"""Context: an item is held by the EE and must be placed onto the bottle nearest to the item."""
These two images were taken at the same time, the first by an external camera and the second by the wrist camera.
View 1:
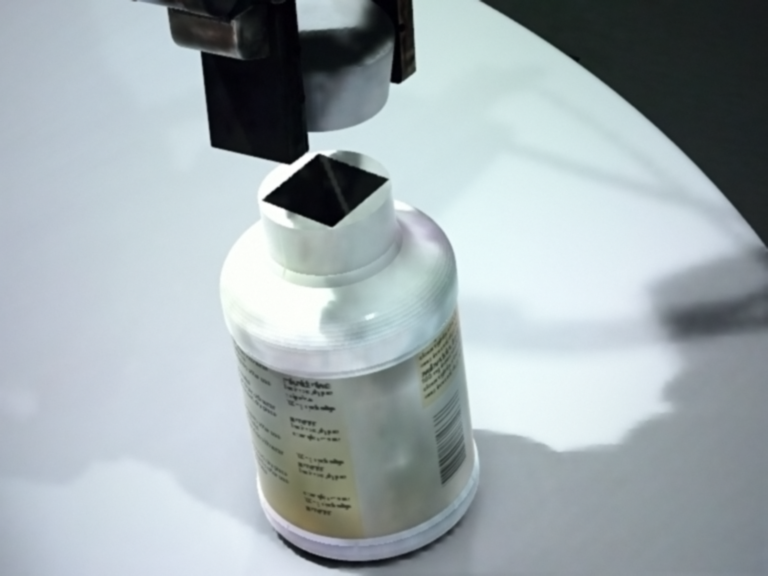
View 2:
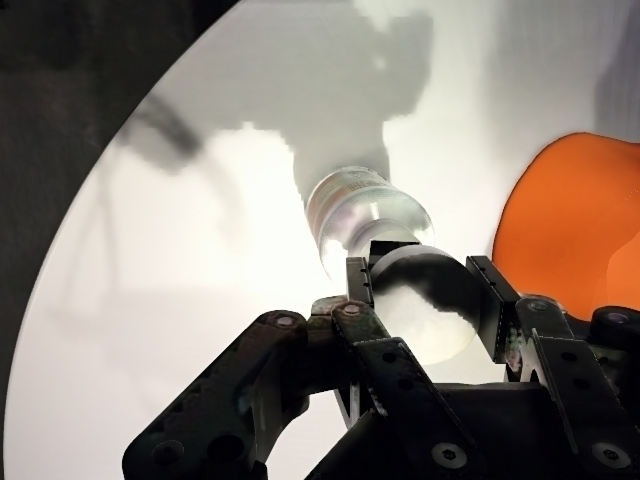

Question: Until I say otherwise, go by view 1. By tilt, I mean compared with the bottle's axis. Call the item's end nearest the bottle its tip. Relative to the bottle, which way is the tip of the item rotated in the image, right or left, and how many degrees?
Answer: Left, 12 degrees
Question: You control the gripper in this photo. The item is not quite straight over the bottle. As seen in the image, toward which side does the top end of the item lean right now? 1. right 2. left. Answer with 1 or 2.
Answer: 1
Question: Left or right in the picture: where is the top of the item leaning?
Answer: Right
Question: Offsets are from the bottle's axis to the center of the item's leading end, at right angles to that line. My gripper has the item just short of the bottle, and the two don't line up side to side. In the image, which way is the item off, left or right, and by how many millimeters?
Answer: Left, 1.7 mm
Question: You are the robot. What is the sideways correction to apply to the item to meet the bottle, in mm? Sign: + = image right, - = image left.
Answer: +1.7 mm
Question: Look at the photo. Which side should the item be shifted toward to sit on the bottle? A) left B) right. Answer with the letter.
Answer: B
